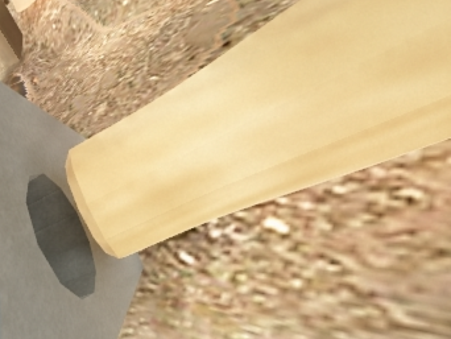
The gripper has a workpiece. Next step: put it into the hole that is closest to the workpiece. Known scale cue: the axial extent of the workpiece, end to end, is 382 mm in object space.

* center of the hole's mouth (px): (65, 234)
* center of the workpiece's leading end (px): (89, 208)
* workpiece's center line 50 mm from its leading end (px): (316, 95)
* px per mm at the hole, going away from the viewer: 1.3
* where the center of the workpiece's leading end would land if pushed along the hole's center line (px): (70, 217)
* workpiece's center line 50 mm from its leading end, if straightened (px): (329, 96)
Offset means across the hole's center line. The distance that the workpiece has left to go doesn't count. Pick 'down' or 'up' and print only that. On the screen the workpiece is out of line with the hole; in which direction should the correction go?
down
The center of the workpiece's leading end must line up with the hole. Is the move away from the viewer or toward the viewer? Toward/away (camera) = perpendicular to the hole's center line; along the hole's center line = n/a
toward
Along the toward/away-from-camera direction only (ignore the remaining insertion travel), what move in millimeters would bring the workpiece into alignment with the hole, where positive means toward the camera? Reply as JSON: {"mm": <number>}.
{"mm": 9}
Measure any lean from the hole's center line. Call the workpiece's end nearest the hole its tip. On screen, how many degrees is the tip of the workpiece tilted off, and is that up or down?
2°, down
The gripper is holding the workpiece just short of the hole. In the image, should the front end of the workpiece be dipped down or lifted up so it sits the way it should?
up
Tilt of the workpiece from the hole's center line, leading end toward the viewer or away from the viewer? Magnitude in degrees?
toward, 4 degrees
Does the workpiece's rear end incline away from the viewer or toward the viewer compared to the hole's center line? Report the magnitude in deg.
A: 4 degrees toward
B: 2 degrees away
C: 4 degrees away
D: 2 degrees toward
C
